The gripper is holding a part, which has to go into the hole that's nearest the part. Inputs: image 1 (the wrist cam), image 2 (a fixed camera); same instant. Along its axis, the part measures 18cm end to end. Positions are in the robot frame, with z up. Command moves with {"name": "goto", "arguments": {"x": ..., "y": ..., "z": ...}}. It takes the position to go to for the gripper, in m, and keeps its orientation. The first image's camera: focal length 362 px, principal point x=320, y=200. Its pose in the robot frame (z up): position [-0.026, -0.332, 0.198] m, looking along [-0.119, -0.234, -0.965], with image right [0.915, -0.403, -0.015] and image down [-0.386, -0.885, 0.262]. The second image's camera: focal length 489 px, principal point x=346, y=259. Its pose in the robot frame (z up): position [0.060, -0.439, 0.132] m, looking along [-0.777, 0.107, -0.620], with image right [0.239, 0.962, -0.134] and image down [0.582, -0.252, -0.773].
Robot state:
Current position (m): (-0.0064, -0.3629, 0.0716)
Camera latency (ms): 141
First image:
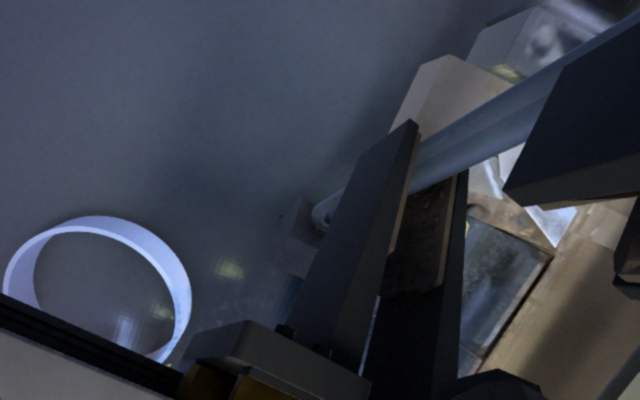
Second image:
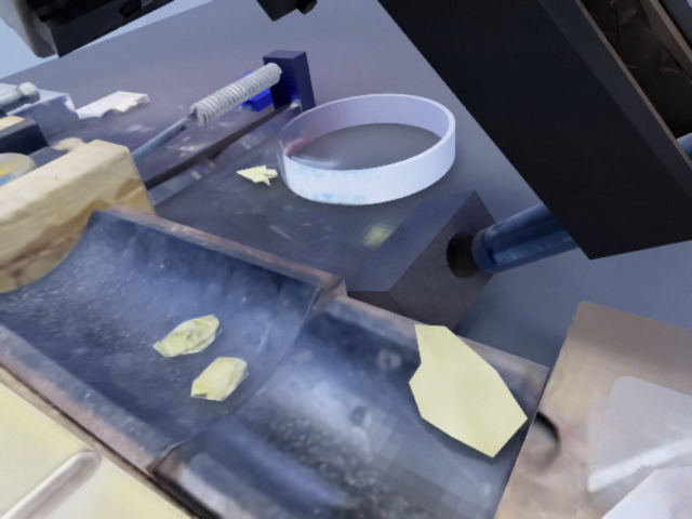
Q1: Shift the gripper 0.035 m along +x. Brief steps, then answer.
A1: Now at (-0.0064, -0.3629, 0.0716)
Move by (0.0350, 0.0000, 0.0000)
x: -0.0064 + 0.0350 = 0.0286
y: -0.3629 + 0.0000 = -0.3629
z: 0.0716 + 0.0000 = 0.0716
Answer: {"name": "goto", "arguments": {"x": 0.0286, "y": -0.3629, "z": 0.0716}}
